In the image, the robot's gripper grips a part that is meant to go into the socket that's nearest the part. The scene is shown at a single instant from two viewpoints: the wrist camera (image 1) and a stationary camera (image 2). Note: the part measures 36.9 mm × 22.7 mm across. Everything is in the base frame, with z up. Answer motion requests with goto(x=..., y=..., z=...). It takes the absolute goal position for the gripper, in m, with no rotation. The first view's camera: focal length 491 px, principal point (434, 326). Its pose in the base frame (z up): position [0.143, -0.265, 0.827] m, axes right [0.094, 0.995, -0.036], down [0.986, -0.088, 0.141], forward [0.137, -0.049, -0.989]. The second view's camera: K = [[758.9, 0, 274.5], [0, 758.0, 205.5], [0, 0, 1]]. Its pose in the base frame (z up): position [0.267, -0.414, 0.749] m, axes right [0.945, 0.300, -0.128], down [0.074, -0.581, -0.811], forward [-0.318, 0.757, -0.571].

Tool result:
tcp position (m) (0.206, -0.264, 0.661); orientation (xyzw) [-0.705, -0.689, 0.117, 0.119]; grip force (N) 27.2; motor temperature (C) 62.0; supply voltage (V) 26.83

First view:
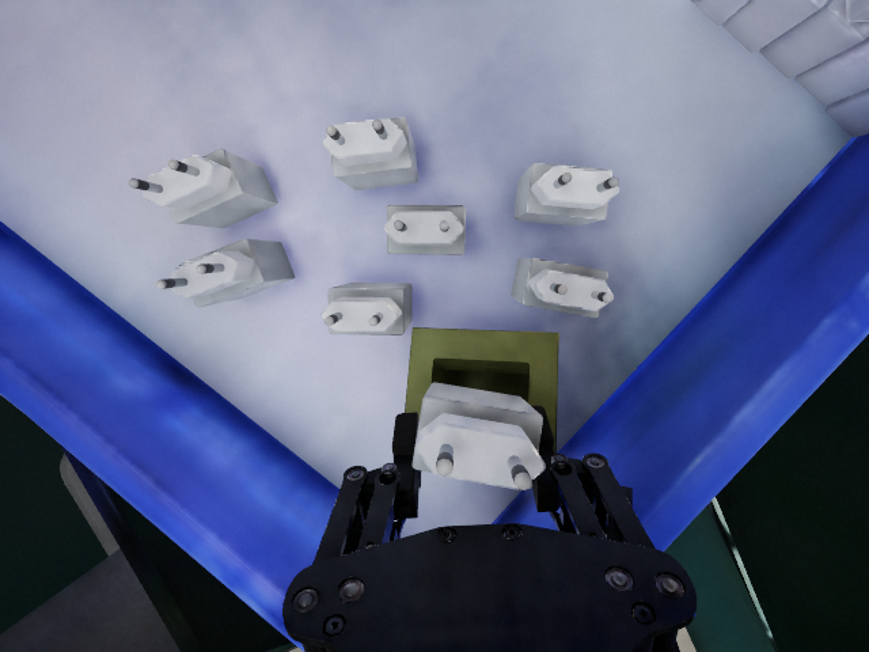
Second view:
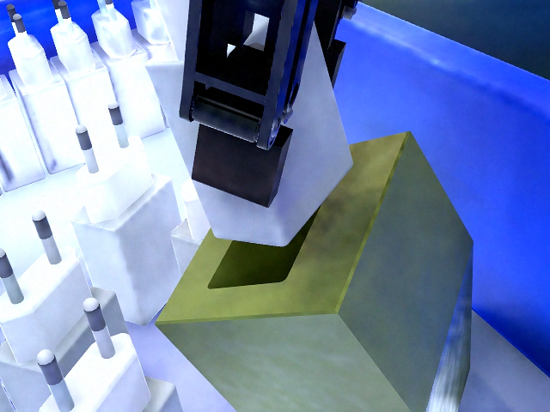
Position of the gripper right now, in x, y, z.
(0.206, -0.264, 0.661)
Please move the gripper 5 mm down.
goto(x=0.206, y=-0.264, z=0.656)
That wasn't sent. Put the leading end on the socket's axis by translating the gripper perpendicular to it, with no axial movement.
goto(x=0.196, y=-0.261, z=0.657)
